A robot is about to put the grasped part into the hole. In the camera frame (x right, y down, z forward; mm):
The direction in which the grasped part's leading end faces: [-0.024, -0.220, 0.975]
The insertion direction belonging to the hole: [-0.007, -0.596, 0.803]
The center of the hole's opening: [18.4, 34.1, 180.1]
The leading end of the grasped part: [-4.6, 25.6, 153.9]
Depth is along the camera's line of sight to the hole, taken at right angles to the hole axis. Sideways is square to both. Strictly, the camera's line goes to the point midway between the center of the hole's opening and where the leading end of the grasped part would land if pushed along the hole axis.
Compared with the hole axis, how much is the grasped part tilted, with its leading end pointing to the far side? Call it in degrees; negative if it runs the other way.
+23.7
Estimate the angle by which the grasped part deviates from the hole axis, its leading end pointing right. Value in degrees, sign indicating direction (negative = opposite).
-2.4
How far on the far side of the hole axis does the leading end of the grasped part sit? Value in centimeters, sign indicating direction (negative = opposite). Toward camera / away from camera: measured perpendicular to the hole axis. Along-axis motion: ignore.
-2.4
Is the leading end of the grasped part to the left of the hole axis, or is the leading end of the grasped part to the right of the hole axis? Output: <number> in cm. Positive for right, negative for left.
-2.2
